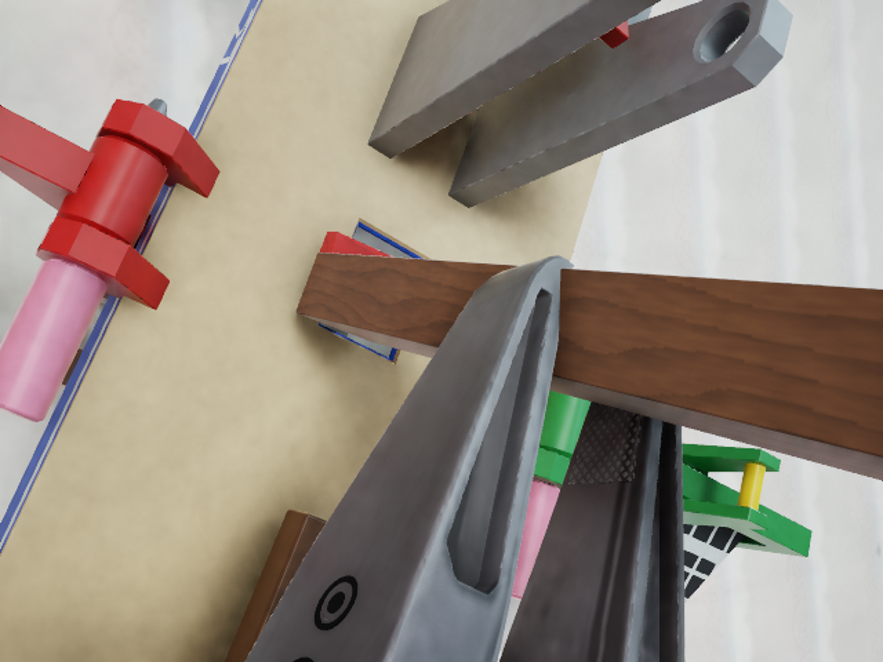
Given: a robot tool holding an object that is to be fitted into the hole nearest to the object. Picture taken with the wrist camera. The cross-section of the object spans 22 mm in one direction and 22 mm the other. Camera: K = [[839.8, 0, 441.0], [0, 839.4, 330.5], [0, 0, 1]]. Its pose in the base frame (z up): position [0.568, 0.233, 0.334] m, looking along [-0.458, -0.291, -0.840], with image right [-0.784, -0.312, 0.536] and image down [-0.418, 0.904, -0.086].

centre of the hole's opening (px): (377, 291)
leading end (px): (346, 285)
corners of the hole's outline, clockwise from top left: (359, 218), (431, 260), (394, 363), (317, 325)
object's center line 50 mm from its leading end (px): (445, 300)
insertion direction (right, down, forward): [-0.54, 0.09, 0.84]
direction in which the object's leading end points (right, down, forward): [-0.50, -0.10, 0.86]
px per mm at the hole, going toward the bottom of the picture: 3.7
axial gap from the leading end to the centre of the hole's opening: 6.1 mm
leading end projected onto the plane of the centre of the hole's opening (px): (335, 288)
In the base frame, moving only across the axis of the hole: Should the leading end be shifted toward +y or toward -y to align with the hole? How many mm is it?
-y, 4.8 mm
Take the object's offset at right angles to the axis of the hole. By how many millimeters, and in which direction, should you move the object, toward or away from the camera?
11.7 mm away from the camera
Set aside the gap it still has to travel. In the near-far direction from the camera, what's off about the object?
It's too near the camera.
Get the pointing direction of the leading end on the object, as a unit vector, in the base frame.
[0.04, -0.19, -0.98]
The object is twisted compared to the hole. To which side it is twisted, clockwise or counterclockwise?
Counterclockwise
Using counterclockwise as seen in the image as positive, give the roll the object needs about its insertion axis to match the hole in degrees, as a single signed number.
-5.4
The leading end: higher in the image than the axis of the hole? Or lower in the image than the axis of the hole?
higher
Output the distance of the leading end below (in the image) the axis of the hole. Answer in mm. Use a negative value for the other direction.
-3.6
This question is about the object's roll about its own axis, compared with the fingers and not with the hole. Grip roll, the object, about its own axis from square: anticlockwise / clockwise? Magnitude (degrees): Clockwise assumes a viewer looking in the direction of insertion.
anticlockwise, 12.2 deg
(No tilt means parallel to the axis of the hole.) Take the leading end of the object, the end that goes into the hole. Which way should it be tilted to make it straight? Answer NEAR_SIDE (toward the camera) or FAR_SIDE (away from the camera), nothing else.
NEAR_SIDE
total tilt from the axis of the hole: 11.2 deg
